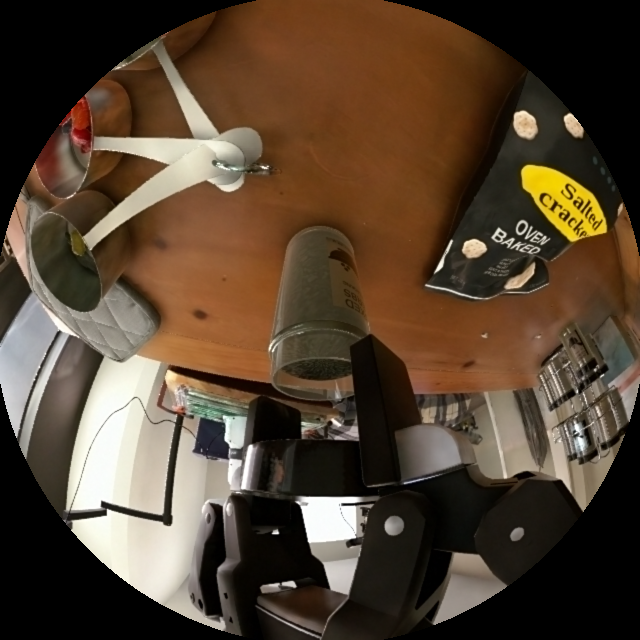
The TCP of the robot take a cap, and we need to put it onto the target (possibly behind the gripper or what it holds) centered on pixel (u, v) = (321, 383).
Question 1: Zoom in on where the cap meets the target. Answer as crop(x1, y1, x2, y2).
crop(190, 230, 490, 530)
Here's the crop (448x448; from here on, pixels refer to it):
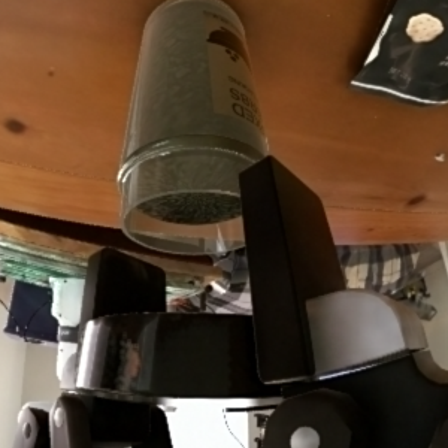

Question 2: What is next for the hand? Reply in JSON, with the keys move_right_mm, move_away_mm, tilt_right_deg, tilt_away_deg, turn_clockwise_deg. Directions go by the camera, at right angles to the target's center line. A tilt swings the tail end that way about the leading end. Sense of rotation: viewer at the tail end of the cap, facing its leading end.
{"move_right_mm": 0.0, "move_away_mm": 11.0, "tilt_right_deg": 2, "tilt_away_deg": 8, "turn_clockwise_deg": 0}
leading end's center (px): (198, 344)
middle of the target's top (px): (196, 228)
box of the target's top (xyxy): [118, 189, 272, 254]
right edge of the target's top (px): (272, 225)
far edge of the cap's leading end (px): (198, 362)
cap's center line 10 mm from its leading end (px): (197, 393)
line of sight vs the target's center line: 66 degrees
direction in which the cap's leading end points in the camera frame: [0.03, -0.67, 0.75]
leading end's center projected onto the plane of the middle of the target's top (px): (196, 209)
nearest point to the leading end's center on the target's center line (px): (198, 348)
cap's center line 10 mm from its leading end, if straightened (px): (199, 393)
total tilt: 8 degrees
